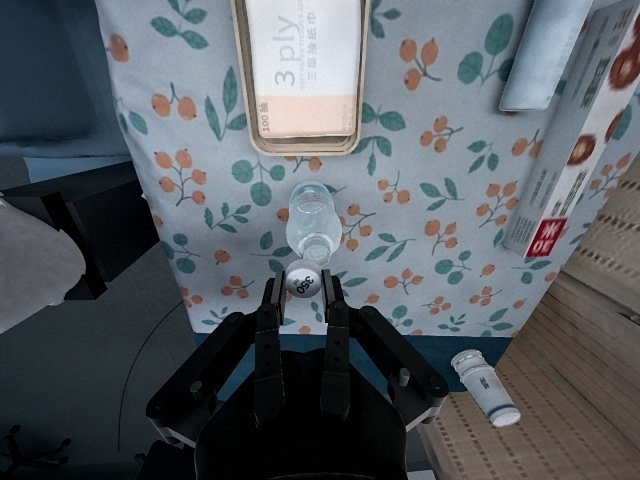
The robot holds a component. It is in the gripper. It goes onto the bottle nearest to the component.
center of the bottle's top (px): (316, 256)
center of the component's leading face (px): (304, 273)
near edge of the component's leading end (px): (302, 258)
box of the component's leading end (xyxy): [286, 258, 321, 287]
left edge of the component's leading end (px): (286, 274)
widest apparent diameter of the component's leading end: 35 px
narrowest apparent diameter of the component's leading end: 29 px
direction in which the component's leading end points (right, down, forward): [-0.01, -0.46, 0.89]
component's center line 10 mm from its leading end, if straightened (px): (304, 281)

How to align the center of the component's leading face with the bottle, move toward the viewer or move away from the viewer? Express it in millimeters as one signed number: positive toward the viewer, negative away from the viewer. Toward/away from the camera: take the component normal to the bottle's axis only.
+11.2

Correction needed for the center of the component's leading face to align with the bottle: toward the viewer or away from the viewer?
toward

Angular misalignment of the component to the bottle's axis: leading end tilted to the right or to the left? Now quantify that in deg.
3 degrees right

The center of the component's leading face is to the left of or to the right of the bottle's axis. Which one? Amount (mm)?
11.7 mm left

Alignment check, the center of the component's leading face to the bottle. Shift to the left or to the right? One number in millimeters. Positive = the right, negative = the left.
+11.7

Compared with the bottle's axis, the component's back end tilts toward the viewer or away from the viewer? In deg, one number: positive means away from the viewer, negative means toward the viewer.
0
